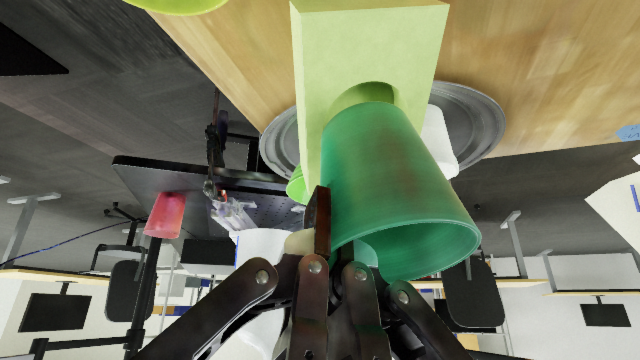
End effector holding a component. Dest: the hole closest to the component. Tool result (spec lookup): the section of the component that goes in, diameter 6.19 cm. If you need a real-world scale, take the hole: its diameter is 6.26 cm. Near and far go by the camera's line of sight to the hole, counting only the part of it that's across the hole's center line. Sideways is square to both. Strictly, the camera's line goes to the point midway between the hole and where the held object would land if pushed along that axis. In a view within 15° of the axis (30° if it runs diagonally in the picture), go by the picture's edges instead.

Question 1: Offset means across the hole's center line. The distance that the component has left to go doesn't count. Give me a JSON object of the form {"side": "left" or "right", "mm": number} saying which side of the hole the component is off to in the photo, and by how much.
{"side": "left", "mm": 4.7}

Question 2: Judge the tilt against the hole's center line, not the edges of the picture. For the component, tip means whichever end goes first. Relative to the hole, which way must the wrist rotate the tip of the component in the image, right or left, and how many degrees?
Left, 12 degrees

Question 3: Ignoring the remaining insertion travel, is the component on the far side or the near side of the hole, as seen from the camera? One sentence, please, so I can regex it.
It is on the near side.

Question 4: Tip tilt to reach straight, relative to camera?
9° away from the camera.

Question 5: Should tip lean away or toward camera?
away
